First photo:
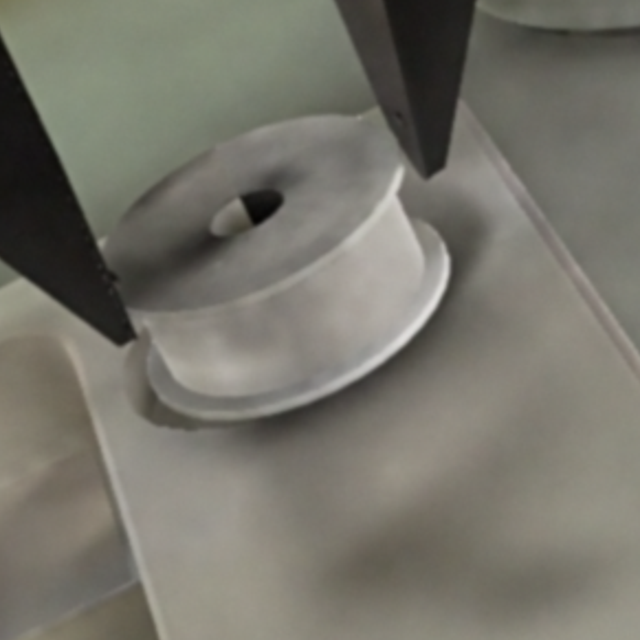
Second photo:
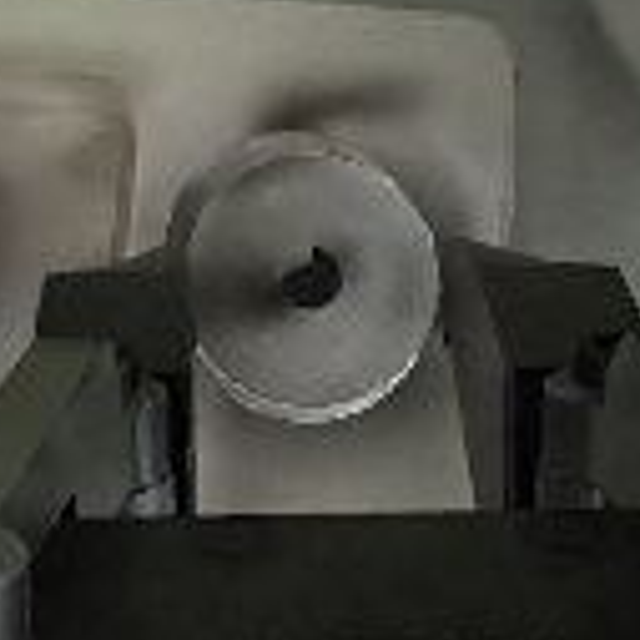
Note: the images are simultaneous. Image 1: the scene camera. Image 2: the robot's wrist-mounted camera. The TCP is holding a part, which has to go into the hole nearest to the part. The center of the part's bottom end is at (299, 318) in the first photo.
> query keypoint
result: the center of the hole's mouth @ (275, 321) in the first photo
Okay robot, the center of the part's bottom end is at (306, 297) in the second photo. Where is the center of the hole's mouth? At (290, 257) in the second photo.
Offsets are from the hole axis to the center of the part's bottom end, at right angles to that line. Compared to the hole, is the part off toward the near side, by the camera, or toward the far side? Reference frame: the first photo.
Toward the near side, 4.4 mm.
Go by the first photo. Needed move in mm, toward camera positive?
-4.4 mm
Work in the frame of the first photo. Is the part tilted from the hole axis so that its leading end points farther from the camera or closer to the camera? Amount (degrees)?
0°
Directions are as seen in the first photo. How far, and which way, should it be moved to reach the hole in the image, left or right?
1.8 mm left
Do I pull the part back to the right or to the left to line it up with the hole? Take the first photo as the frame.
left
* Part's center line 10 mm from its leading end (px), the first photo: (249, 217)
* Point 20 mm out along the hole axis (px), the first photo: (176, 118)
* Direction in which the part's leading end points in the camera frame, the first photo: [0.40, 0.78, 0.49]
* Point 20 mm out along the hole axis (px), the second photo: (299, 216)
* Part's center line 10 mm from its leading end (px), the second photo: (310, 279)
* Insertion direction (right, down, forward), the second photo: [-0.01, 0.30, 0.95]
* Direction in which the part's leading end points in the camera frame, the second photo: [0.00, 0.30, 0.95]
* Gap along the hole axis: 1.8 mm
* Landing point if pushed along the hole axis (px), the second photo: (305, 300)
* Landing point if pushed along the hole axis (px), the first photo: (307, 336)
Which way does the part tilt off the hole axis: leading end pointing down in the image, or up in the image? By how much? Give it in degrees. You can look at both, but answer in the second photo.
0°
